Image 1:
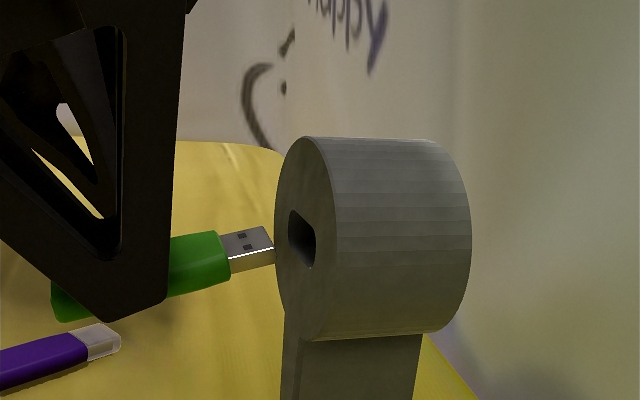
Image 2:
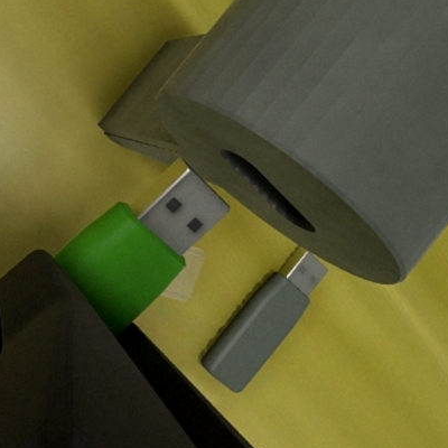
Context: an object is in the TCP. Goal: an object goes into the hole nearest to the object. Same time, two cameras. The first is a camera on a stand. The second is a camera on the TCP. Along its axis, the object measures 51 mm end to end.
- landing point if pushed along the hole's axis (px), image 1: (290, 243)
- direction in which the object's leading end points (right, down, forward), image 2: [0.71, -0.68, -0.17]
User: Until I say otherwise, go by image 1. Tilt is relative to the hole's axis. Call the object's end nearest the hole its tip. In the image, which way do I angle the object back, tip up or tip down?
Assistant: Tip down
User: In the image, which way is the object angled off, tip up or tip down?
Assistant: Tip up
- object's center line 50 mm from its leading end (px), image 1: (55, 294)
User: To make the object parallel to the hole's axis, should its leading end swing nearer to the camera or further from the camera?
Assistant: further
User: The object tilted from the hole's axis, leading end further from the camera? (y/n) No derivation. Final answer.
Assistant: no
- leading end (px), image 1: (270, 243)
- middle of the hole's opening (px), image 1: (301, 237)
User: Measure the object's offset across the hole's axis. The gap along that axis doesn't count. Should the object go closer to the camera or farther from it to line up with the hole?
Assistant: Closer
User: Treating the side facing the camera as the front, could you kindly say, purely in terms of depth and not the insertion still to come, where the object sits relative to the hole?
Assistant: Behind it
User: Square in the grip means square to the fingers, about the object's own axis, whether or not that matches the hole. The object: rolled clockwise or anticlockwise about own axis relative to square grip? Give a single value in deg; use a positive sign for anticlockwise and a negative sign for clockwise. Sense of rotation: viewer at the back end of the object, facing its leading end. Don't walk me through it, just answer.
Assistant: -9
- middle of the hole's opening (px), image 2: (267, 191)
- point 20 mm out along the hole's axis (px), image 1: (215, 239)
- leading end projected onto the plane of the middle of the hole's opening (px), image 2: (226, 158)
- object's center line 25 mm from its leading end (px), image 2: (97, 285)
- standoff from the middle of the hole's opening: 0.51 cm
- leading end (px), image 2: (206, 182)
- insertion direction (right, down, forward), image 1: [0.94, 0.00, 0.34]
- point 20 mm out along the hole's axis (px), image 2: (189, 288)
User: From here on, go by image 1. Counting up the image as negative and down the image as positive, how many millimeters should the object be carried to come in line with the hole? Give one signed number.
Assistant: -1.2 mm
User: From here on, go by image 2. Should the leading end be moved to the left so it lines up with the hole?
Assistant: no
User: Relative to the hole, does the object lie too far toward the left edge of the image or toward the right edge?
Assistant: It lies too far toward the left edge.
